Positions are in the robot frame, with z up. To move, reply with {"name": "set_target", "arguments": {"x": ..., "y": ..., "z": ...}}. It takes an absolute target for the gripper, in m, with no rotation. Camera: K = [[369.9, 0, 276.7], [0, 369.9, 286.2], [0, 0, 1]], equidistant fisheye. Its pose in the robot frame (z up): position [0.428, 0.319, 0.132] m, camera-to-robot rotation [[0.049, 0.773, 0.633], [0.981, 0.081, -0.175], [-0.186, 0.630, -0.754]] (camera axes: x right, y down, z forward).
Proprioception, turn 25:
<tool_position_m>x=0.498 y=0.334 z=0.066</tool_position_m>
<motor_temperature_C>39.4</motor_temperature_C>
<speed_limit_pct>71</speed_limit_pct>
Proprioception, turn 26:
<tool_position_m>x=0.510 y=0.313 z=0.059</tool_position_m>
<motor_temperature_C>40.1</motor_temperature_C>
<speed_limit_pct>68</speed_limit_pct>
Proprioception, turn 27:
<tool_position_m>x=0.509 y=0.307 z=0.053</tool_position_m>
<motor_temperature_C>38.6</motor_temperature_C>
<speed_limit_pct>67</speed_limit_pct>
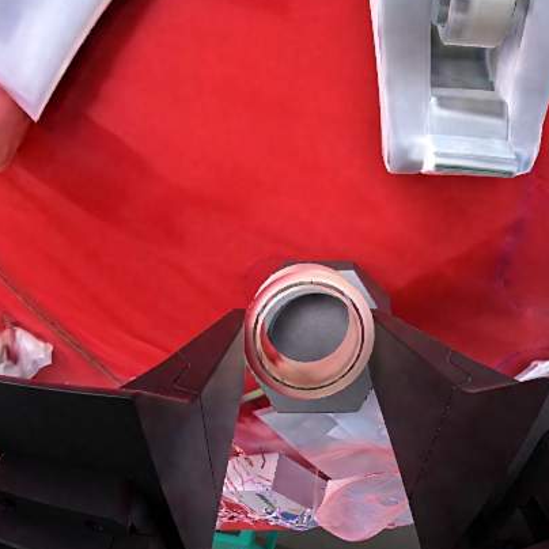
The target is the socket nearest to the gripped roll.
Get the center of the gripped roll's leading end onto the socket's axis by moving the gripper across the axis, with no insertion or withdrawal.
{"name": "set_target", "arguments": {"x": 0.516, "y": 0.309, "z": 0.059}}
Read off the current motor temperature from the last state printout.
38.6 C
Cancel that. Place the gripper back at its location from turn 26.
{"name": "set_target", "arguments": {"x": 0.510, "y": 0.313, "z": 0.059}}
